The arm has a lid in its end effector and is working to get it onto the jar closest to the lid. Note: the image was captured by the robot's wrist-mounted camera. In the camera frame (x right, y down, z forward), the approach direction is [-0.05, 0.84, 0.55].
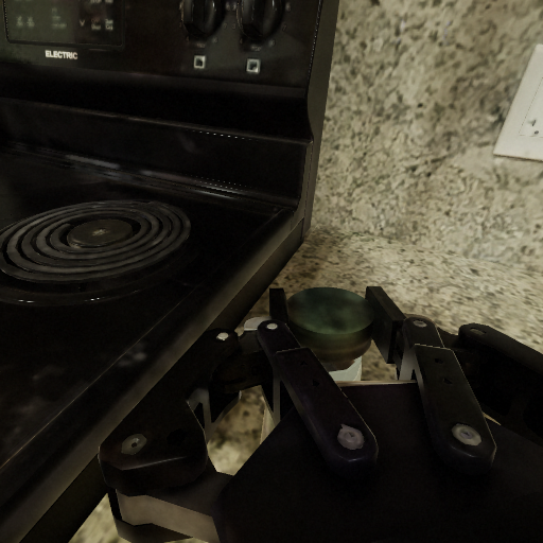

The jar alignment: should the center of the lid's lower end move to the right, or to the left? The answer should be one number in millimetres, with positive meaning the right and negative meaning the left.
-0.2
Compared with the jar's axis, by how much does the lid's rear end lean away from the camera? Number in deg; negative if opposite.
+8
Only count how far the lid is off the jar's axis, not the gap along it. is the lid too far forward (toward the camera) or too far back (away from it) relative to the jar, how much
too far back, 2.1 mm
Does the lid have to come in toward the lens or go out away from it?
in
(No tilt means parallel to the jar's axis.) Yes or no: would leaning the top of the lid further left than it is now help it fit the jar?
no
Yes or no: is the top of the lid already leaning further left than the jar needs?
yes
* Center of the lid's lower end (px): (326, 333)
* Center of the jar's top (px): (324, 343)
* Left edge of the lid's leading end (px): (283, 327)
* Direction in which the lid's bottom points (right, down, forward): [0.01, 0.91, 0.41]
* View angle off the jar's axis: 46°
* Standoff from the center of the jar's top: 4.7 mm
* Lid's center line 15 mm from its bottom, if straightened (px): (330, 311)
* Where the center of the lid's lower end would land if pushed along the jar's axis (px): (325, 340)
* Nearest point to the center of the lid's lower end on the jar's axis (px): (325, 336)
